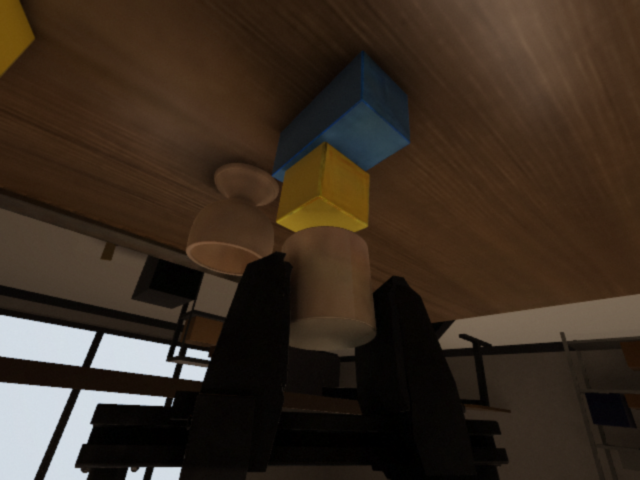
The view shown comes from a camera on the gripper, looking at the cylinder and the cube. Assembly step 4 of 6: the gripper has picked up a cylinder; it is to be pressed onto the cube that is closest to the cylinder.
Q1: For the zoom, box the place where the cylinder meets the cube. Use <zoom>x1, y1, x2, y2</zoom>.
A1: <zoom>220, 70, 570, 420</zoom>
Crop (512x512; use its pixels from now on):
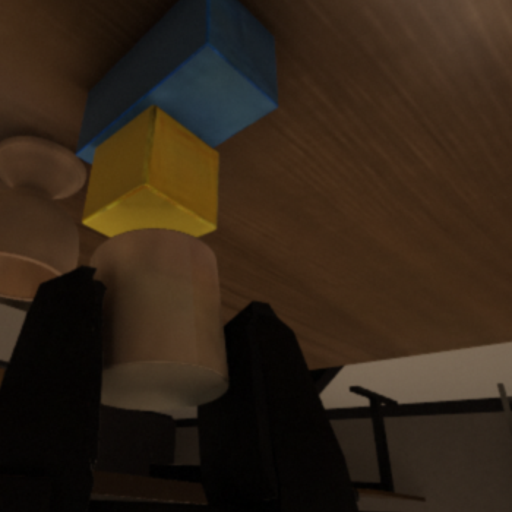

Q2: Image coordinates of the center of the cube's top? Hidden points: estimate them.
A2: (148, 226)

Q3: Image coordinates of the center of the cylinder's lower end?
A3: (153, 265)

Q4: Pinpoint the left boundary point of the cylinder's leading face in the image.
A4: (90, 264)

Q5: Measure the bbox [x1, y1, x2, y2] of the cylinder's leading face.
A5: [90, 227, 215, 296]

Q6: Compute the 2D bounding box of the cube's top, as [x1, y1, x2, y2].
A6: [79, 184, 219, 258]

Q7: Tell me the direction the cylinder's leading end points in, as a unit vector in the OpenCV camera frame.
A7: [0.00, -0.82, 0.58]

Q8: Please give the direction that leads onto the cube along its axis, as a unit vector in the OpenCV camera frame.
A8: [0.09, -0.88, 0.47]

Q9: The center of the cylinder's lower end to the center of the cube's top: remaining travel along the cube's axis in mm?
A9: 21 mm

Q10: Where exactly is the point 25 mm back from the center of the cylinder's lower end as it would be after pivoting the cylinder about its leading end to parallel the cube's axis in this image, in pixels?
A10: (143, 370)

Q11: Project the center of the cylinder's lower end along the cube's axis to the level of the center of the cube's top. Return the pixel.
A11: (159, 193)

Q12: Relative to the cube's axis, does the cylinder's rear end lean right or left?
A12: right

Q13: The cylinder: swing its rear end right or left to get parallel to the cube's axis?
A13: left

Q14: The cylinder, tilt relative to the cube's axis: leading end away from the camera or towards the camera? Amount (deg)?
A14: away, 7.3°

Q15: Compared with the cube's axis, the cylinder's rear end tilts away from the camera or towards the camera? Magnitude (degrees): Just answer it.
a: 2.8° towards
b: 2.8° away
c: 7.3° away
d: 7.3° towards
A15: d

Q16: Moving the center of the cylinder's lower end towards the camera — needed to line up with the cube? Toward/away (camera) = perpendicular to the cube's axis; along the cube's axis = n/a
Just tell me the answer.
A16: no

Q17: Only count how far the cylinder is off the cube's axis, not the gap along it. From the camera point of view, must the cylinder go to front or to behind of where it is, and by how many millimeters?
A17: To behind, 17 mm

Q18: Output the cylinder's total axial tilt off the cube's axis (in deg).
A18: 8.8°
